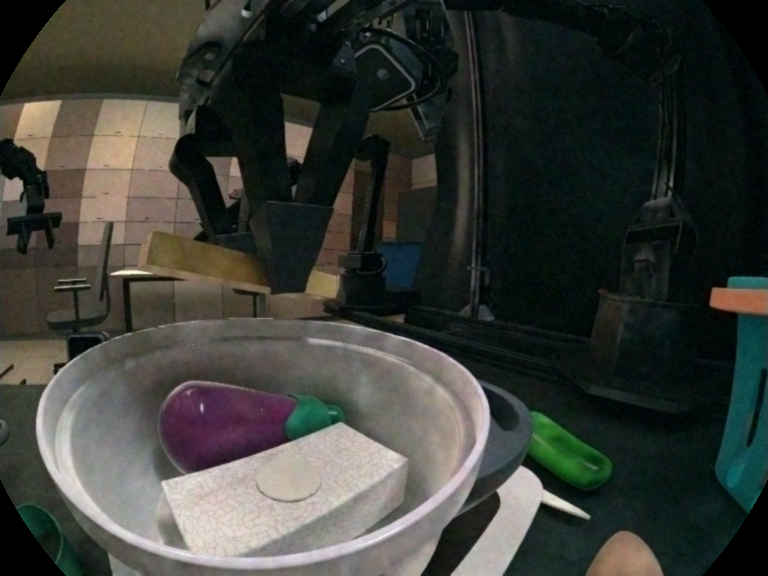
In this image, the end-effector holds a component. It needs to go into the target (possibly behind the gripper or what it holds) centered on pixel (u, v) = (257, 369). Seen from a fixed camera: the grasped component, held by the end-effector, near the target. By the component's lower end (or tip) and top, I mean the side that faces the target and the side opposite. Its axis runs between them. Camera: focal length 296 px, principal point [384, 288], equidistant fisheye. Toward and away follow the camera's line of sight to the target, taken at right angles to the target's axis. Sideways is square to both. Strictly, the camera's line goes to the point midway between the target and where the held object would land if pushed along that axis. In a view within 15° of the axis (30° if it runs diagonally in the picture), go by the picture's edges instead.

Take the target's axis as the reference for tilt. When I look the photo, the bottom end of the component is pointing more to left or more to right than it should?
left
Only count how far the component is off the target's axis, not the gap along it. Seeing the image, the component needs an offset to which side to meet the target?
The right
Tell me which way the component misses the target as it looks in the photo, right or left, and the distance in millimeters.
Left, 4 millimeters
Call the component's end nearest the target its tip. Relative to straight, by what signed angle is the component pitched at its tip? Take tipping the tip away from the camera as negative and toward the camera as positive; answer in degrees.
+11°
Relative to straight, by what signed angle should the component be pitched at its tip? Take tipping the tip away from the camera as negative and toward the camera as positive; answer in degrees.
-11°
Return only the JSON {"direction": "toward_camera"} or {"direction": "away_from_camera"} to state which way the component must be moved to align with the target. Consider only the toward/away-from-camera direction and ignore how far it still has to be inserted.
{"direction": "toward_camera"}
